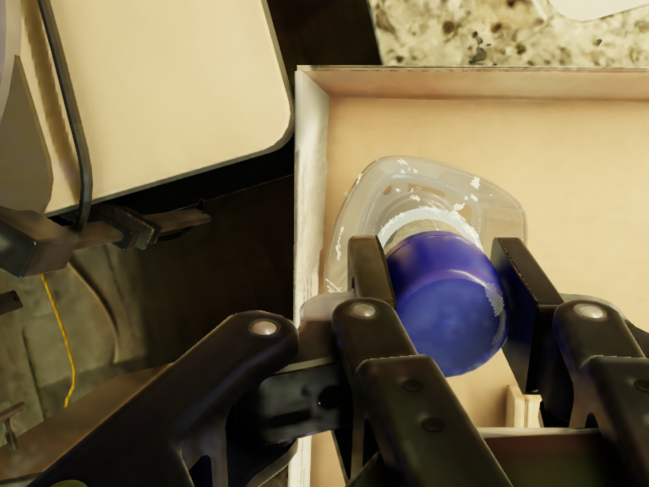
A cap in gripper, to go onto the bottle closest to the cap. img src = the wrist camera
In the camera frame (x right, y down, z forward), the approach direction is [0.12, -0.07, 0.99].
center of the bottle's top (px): (428, 272)
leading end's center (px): (431, 283)
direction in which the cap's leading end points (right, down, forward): [-0.04, -0.40, 0.91]

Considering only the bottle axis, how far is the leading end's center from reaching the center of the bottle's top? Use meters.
Can't tell exactly from nearly end-on: roughly 0.0050 to 0.0240 m. A look from the side would settle it.
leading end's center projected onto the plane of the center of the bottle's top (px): (430, 279)
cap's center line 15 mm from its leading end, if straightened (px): (433, 291)

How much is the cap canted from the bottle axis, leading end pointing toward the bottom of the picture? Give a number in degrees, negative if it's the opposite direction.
-20

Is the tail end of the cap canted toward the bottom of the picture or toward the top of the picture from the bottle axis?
down

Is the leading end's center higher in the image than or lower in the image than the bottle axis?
lower

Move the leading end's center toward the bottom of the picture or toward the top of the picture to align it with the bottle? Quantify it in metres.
up, 0.0018 m

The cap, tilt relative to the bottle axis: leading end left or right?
left

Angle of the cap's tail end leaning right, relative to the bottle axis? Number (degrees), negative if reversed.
9
